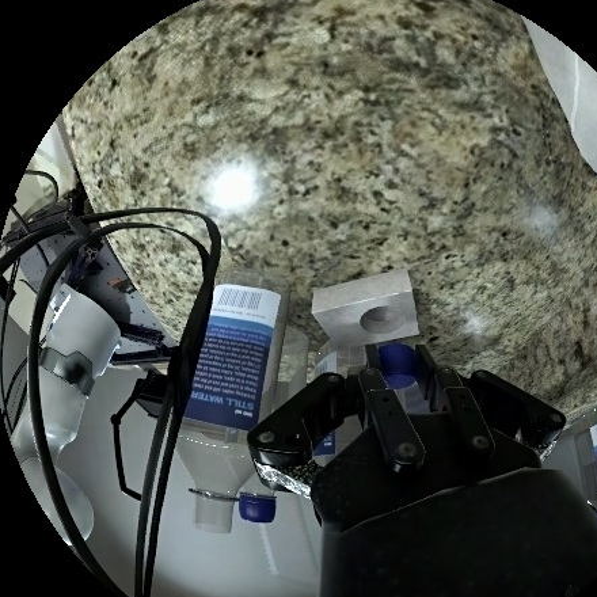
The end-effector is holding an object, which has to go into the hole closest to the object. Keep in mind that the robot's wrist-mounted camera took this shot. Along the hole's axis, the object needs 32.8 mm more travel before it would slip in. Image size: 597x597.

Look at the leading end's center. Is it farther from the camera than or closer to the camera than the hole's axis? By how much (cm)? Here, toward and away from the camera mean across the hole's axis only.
0.38 cm closer
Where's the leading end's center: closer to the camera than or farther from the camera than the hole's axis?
Closer
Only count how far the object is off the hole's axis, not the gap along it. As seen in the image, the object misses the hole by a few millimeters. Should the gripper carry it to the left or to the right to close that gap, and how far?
To the left, 5.1 mm
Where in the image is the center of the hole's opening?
[382, 321]
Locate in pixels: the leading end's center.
[393, 354]
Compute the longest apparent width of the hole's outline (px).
46
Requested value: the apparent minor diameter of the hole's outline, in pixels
28
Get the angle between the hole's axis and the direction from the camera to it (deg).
53.0
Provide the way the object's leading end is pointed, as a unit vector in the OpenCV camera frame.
[0.03, -0.80, 0.61]
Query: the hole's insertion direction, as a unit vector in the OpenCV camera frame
[0.00, -0.80, 0.60]
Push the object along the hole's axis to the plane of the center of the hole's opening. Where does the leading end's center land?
[388, 317]
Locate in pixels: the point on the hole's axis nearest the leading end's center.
[386, 357]
